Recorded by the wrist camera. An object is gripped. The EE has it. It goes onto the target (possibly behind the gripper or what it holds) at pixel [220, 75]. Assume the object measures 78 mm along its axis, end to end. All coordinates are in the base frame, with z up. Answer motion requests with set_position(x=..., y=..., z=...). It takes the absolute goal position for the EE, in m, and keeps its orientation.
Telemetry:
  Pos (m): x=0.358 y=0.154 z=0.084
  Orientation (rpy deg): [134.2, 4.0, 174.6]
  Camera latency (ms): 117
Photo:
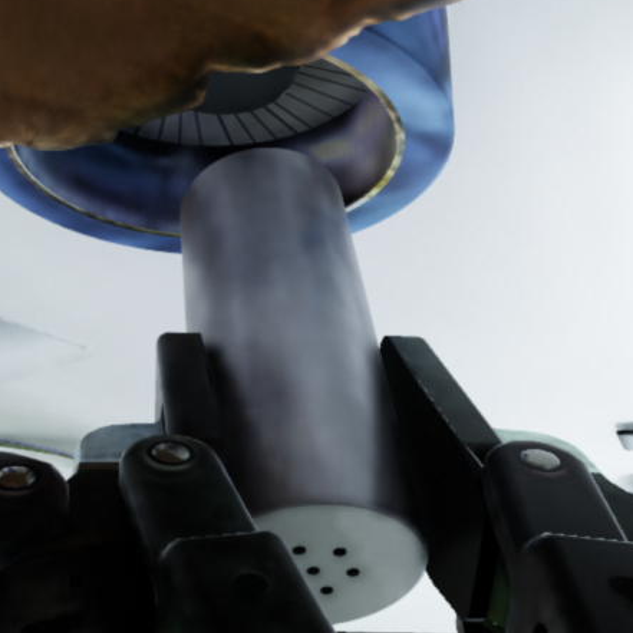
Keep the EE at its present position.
set_position(x=0.358, y=0.154, z=0.084)

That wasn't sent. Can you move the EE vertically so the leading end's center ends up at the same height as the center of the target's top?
set_position(x=0.358, y=0.154, z=0.059)
